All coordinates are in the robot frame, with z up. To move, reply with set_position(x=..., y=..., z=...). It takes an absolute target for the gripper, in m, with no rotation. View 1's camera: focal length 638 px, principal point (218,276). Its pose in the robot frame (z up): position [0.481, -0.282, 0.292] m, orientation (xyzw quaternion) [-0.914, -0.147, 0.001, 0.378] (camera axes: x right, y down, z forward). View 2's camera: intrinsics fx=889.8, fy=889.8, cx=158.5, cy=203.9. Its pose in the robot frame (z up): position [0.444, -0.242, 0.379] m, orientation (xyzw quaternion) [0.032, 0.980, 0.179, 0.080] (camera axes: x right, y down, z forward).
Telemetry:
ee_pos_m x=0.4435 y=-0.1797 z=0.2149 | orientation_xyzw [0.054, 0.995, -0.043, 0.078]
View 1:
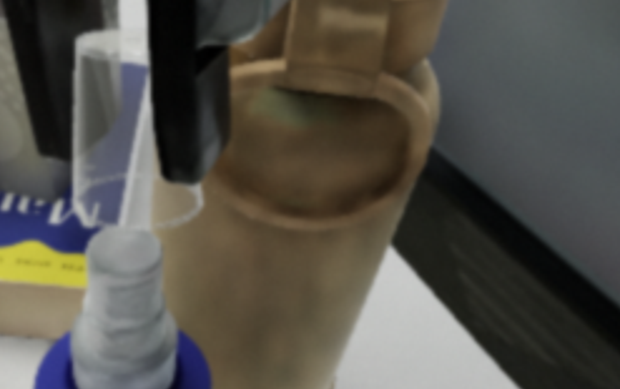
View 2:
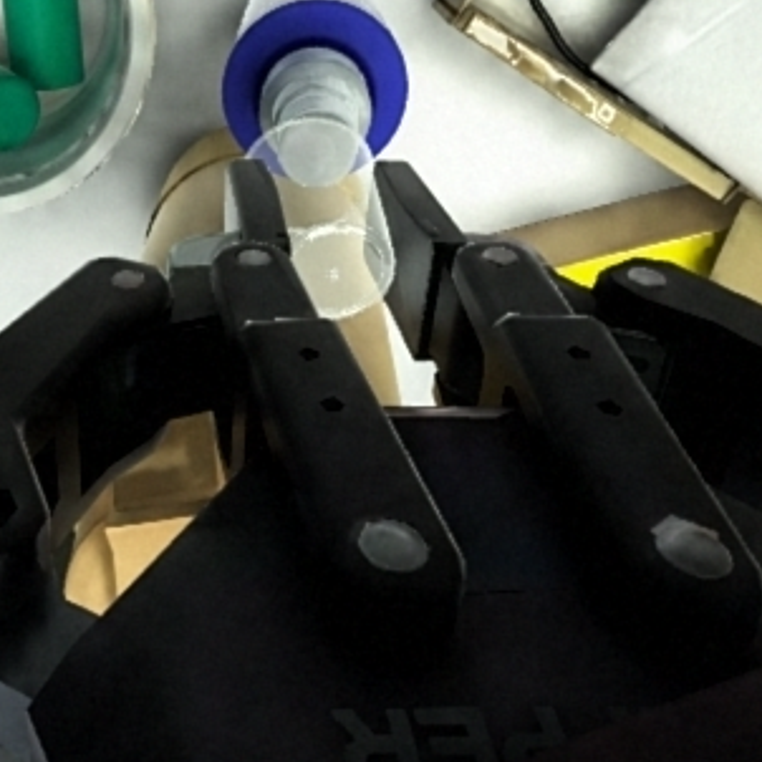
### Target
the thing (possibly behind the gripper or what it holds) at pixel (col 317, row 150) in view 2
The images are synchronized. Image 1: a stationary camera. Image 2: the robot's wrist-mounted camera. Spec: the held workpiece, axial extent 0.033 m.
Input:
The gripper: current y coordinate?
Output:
-0.1797
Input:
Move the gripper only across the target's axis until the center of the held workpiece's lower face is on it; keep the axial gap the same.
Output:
set_position(x=0.4410, y=-0.1807, z=0.2149)
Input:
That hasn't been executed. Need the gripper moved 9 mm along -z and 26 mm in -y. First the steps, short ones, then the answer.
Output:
Now at x=0.4435 y=-0.1797 z=0.2149
Move by x=0.0000 y=-0.0260 z=-0.0090
x: 0.4435 + 0.0000 = 0.4435
y: -0.1797 - 0.0260 = -0.2057
z: 0.2149 - 0.0090 = 0.2059
=> set_position(x=0.4435, y=-0.2057, z=0.2059)
